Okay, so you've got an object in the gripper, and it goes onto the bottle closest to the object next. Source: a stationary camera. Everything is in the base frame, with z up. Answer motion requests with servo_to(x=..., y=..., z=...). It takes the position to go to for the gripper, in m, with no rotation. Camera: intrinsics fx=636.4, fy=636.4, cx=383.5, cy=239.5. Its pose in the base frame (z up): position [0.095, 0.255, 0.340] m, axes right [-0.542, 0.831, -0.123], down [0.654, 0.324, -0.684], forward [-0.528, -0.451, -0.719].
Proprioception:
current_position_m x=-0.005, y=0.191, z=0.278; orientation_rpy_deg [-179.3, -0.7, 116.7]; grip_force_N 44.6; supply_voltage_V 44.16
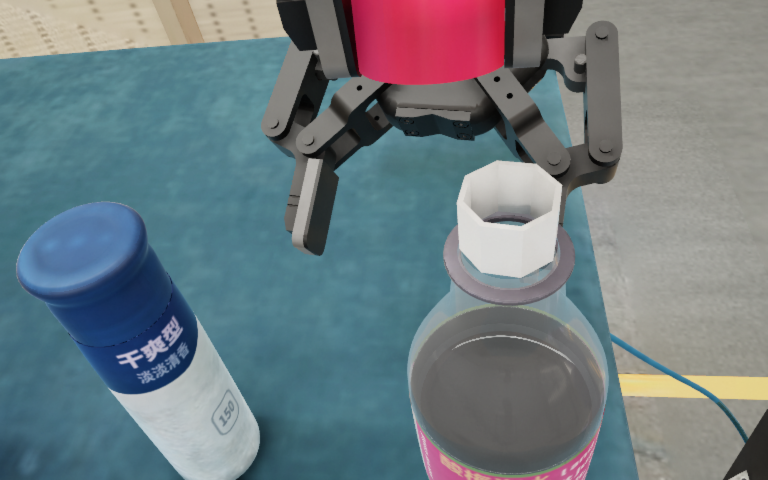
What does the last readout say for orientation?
[-179.3, -0.7, 116.7]
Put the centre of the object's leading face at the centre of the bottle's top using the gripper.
servo_to(x=-0.009, y=0.207, z=0.245)
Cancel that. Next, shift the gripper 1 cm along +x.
servo_to(x=0.005, y=0.191, z=0.278)
